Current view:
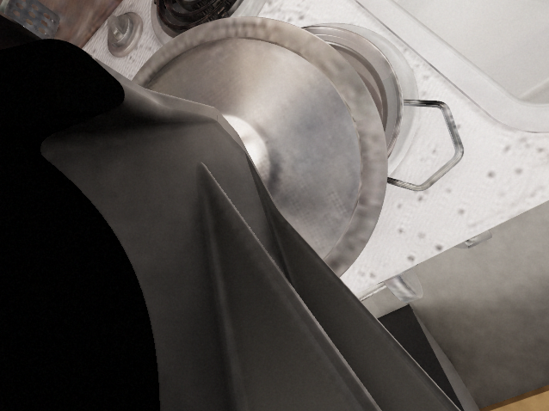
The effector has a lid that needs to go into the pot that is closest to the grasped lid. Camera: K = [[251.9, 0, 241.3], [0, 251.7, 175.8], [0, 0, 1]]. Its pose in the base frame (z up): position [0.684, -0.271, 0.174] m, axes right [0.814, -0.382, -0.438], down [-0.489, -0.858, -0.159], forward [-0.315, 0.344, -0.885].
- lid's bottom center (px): [223, 169]
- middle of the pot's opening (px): [288, 116]
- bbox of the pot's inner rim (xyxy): [209, 29, 396, 210]
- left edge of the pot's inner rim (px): [209, 131]
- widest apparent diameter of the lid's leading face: 295 px
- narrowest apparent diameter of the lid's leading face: 277 px
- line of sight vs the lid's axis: 22.0°
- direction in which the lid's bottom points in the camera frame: [0.31, -0.05, 0.95]
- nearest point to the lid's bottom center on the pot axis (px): [245, 59]
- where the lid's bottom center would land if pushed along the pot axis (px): [275, 188]
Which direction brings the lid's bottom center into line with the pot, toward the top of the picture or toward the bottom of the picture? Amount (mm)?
up, 37.2 mm
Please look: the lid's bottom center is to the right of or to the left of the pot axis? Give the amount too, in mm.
left, 8.1 mm
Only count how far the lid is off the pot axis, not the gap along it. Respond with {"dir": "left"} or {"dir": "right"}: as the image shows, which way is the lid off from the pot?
{"dir": "left"}
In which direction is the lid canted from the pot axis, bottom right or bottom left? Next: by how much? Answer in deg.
left, 7.6°
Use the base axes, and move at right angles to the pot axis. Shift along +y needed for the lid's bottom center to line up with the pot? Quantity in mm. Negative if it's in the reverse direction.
30.2
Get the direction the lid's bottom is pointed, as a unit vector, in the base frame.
[-0.03, 0.25, -0.97]
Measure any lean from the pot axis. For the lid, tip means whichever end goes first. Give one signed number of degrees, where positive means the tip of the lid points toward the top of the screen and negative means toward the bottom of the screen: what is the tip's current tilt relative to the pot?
12.5
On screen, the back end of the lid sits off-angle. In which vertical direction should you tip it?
Up
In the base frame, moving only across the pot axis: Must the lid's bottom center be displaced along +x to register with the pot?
yes
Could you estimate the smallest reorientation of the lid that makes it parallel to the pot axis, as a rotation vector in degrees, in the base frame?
[-15, -2, 0]
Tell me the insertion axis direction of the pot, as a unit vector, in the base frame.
[0.00, 0.00, -1.00]
